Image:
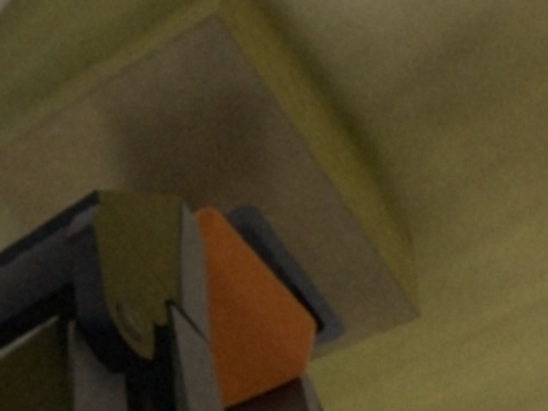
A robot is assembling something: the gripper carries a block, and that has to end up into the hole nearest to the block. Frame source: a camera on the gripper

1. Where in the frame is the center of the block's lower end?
[205, 298]
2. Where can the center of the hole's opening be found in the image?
[225, 305]
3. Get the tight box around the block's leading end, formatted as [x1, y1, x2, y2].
[95, 199, 320, 380]
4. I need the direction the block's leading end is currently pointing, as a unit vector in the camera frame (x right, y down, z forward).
[0.20, -0.47, 0.86]
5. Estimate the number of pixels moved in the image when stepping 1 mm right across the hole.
4.5
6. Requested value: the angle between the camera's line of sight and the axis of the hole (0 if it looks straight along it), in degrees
41.1
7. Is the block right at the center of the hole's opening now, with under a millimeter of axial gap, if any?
No
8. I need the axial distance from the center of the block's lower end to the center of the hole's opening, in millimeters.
20.2
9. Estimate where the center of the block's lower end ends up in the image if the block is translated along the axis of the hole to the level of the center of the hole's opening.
[220, 236]
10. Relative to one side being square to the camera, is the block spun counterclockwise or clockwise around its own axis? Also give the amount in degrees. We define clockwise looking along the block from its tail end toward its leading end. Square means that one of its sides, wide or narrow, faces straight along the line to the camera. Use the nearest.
31.0° clockwise
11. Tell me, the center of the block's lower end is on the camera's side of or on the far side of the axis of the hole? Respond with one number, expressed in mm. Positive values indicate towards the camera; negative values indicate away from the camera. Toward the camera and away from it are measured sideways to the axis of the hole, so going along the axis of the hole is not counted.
18.3
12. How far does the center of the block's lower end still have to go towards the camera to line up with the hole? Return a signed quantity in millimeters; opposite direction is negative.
-18.3
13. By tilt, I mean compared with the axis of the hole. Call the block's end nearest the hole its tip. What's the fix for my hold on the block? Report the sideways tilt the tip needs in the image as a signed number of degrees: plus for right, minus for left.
-5.7°
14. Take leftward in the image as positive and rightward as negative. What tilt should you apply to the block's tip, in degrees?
5.7°
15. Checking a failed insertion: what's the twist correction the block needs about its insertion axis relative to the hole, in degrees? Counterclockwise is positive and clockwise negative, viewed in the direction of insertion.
-6.8°
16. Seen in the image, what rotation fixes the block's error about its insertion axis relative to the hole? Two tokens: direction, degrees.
clockwise 6.8
